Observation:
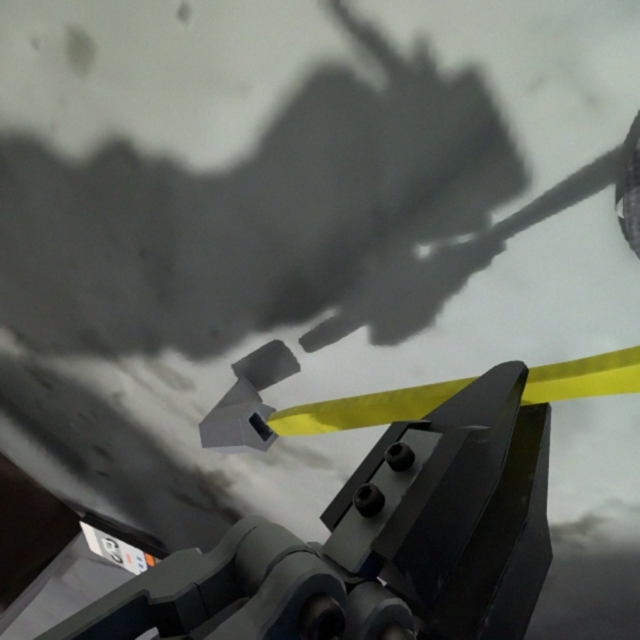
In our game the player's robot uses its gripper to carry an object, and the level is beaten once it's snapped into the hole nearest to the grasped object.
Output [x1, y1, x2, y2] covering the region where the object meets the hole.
[240, 370, 350, 480]
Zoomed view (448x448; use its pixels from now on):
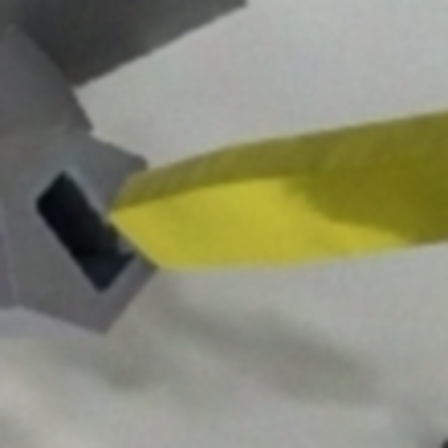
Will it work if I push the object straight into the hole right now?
No. Roll the object 9° clockwise, as seen from its back end. Then guide it straight in.
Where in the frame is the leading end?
(142, 222)
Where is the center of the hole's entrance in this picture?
(86, 228)
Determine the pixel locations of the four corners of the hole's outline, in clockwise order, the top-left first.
(71, 161), (138, 252), (101, 297), (31, 204)
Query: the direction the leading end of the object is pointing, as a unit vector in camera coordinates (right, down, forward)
[-0.67, 0.28, 0.69]
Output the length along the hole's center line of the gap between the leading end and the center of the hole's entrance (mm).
11 mm
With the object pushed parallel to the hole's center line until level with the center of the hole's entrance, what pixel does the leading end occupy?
(86, 229)
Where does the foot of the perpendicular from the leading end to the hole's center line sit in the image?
(142, 222)
